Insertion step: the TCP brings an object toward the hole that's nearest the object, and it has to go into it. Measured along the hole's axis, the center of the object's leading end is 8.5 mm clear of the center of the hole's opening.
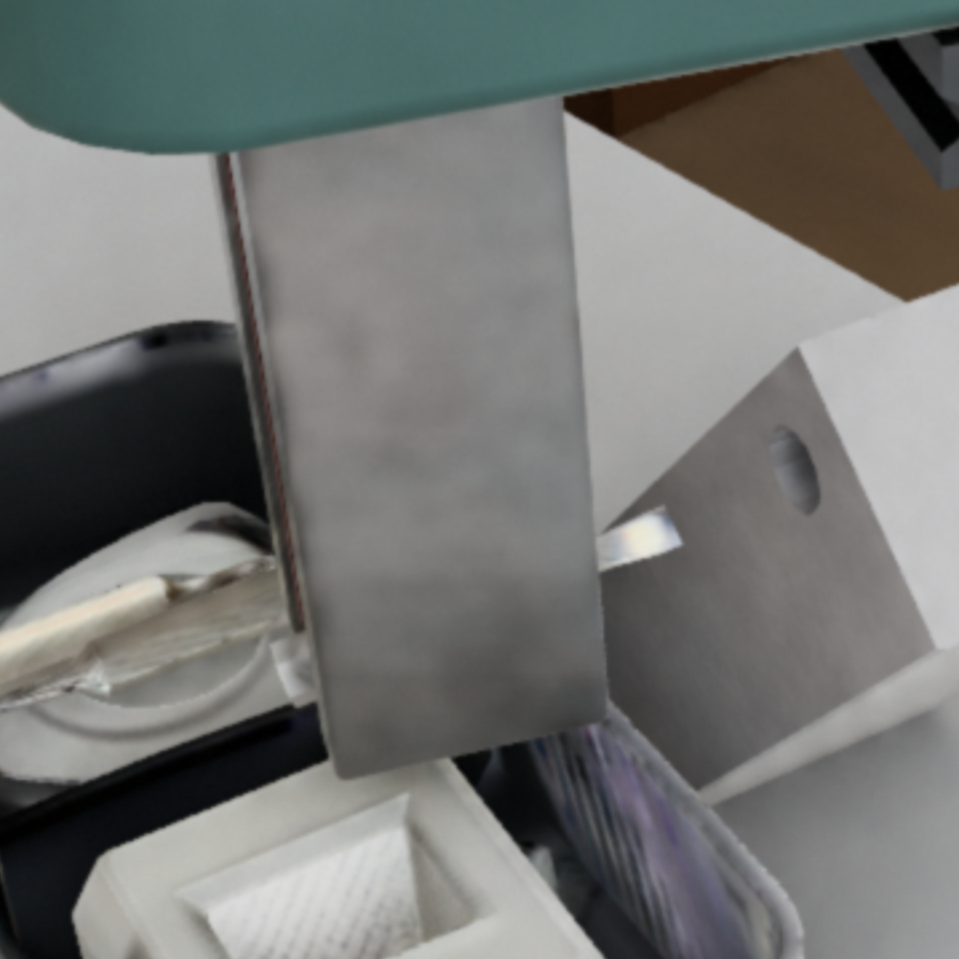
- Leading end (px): (672, 525)
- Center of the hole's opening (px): (794, 469)
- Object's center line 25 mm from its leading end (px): (315, 663)
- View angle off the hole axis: 65°
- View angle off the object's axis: 87°
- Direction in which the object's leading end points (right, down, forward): [0.93, -0.36, 0.11]
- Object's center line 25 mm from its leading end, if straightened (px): (326, 659)
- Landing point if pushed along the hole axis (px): (781, 483)
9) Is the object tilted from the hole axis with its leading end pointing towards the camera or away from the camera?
Towards
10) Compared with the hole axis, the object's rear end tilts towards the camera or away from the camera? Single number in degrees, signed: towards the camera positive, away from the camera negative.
-19
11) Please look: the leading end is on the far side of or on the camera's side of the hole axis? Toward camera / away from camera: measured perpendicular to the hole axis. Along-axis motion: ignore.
Far side
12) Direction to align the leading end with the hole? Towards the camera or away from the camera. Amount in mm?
Towards, 2.7 mm
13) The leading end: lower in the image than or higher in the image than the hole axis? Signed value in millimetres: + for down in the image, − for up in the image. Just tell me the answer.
0.5
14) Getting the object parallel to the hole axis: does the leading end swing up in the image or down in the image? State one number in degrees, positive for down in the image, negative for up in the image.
0
